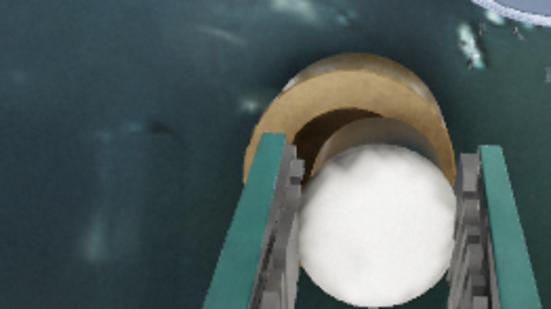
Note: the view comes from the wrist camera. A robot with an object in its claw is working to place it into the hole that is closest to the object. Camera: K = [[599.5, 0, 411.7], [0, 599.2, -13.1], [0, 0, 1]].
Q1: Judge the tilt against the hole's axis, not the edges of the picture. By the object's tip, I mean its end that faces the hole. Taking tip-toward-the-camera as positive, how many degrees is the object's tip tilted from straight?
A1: 3 degrees

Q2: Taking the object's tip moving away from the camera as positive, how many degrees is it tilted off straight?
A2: -3°
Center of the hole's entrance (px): (349, 174)
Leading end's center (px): (377, 179)
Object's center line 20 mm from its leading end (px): (377, 224)
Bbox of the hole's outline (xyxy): [281, 108, 417, 240]
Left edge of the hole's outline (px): (281, 167)
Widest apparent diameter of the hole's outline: 136 px
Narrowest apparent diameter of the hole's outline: 132 px
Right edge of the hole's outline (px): (417, 182)
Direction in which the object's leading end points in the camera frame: [-0.05, -0.09, 0.99]
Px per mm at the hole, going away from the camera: 4.5
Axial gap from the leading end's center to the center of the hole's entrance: 3.2 mm
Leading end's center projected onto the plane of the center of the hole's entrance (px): (378, 173)
